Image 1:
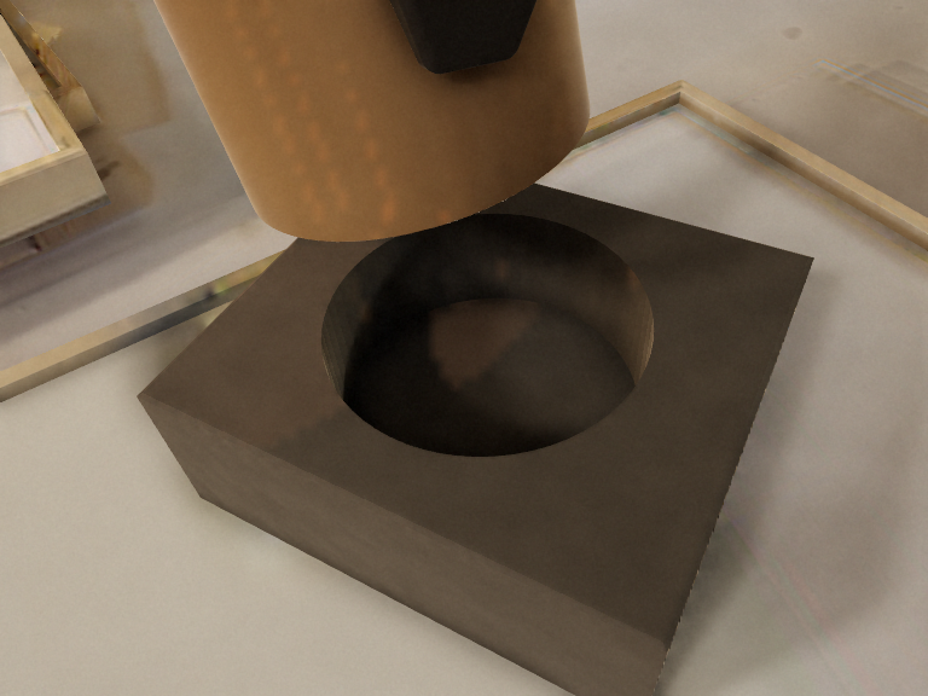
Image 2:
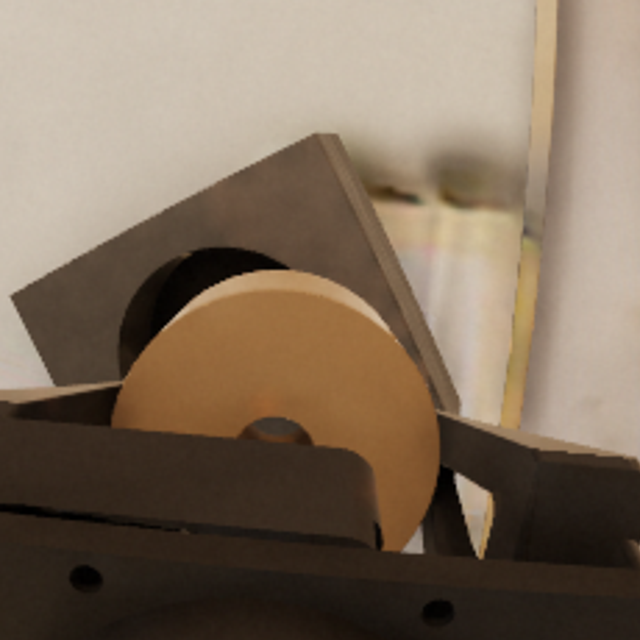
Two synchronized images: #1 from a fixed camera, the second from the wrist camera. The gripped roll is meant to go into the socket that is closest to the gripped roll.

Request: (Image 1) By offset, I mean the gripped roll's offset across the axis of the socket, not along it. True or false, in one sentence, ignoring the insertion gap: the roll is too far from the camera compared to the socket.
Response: True, it is too far from the camera.
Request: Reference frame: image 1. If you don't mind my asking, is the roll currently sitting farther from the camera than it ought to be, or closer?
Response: farther
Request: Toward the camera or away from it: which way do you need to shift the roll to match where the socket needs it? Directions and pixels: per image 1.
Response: Toward
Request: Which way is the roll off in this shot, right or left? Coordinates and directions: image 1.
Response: It's off to the left.
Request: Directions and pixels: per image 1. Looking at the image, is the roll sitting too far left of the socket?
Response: Yes
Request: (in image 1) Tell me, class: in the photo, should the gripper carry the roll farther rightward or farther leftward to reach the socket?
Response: It should carry it farther rightward.
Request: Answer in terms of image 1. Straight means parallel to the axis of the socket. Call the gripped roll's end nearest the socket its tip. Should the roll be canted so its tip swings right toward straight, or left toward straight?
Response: Left
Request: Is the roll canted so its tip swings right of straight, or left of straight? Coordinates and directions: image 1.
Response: Right
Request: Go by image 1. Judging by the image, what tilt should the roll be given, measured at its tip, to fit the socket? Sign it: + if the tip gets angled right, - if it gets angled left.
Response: -9°
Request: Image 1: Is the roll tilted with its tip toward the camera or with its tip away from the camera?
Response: It's tilted 8° with its tip toward the camera.
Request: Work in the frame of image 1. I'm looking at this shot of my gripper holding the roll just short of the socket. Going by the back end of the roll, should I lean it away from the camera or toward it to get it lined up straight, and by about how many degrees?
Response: Toward the camera, 8°
